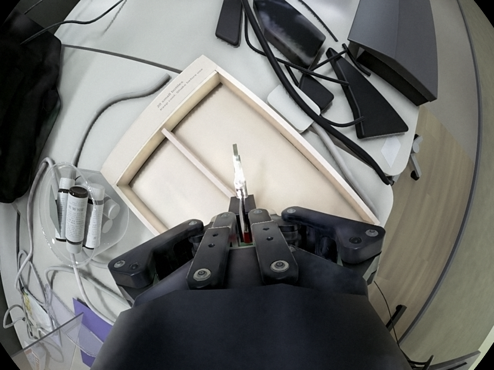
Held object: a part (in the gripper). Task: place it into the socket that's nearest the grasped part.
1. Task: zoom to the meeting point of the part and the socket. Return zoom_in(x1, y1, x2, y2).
zoom_in(190, 180, 290, 280)
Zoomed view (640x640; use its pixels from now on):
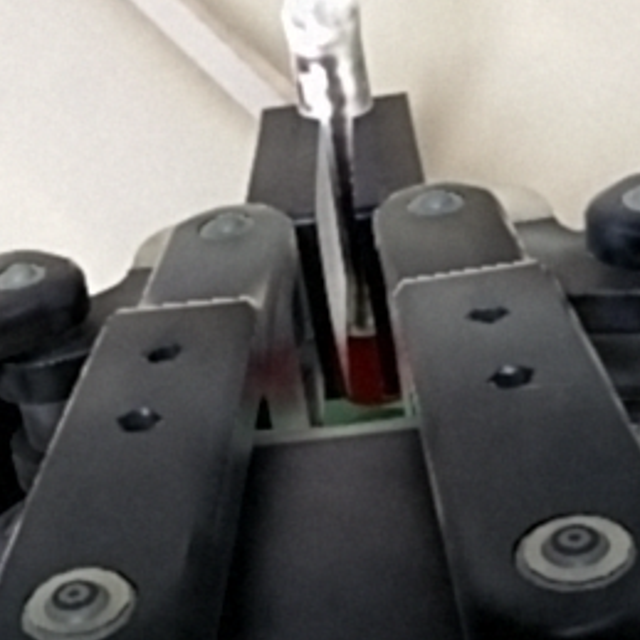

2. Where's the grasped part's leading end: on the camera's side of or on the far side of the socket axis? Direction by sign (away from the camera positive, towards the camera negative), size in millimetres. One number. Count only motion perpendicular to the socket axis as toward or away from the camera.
3.3
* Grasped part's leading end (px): [379, 391]
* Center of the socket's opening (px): [385, 434]
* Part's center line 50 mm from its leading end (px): [324, 31]
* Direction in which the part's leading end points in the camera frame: [0.13, 0.95, 0.28]
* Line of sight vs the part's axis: 57.8°
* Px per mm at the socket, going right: 7.6
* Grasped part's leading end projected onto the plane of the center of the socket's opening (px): [384, 421]
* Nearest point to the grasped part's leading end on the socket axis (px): [381, 405]
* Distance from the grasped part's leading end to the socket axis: 3.3 mm
